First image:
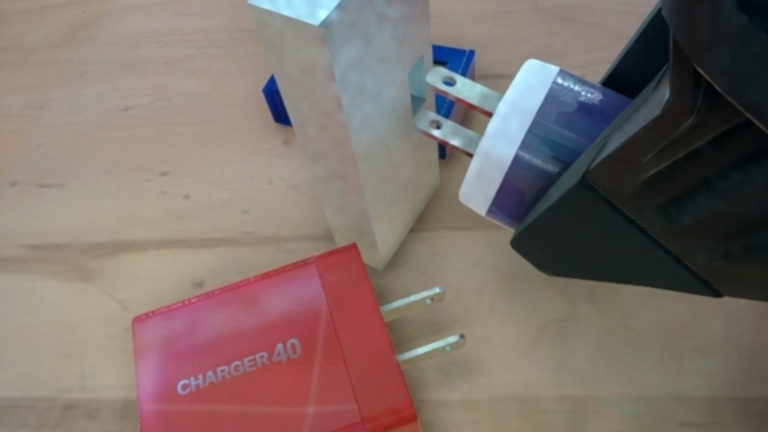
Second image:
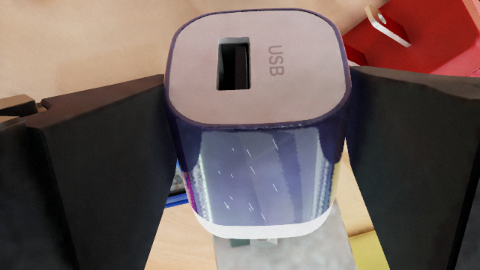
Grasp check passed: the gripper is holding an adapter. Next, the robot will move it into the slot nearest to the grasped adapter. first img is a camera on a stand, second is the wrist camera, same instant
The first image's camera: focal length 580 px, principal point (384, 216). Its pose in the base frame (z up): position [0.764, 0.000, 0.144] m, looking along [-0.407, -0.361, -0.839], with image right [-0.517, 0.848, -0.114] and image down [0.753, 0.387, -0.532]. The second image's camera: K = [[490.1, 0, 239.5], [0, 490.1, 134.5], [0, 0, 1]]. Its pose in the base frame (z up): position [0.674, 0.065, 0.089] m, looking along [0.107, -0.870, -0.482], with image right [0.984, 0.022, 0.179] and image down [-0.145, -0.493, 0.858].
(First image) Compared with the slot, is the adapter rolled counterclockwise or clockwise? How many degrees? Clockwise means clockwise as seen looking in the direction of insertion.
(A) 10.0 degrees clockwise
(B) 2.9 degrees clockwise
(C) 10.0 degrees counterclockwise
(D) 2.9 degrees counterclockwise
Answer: A
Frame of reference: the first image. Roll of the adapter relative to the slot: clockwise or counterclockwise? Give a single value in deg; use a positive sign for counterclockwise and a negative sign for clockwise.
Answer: -10.0
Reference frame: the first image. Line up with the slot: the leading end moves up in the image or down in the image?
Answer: Up
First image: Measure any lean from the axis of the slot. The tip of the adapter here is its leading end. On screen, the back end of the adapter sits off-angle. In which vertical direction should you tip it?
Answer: Up
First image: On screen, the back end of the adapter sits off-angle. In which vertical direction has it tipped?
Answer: Down
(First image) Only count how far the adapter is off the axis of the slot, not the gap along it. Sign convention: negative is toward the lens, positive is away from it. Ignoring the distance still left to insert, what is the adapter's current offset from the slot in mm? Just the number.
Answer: -6.1
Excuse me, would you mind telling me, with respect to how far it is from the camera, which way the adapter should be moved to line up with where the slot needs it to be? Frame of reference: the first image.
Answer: Farther from the camera
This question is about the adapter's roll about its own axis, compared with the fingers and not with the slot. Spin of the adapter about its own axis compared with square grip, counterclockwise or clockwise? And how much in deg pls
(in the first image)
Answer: Clockwise, 0.1 degrees
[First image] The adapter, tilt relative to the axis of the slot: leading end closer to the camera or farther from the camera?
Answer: Closer
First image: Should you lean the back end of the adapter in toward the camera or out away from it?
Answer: toward
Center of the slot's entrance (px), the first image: (418, 87)
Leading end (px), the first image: (422, 97)
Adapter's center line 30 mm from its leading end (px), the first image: (549, 157)
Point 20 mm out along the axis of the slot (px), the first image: (498, 115)
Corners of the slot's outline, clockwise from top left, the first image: (423, 52), (427, 99), (412, 119), (407, 73)
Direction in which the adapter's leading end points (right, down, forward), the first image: [-0.88, -0.45, 0.16]
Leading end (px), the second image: (263, 221)
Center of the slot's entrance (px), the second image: (238, 217)
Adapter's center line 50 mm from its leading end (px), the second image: (255, 65)
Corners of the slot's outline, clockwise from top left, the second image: (220, 192), (246, 188), (258, 243), (230, 248)
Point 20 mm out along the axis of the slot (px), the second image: (240, 185)
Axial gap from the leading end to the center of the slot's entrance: 4.2 mm
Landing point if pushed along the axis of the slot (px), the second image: (262, 227)
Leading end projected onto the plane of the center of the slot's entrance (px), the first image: (405, 91)
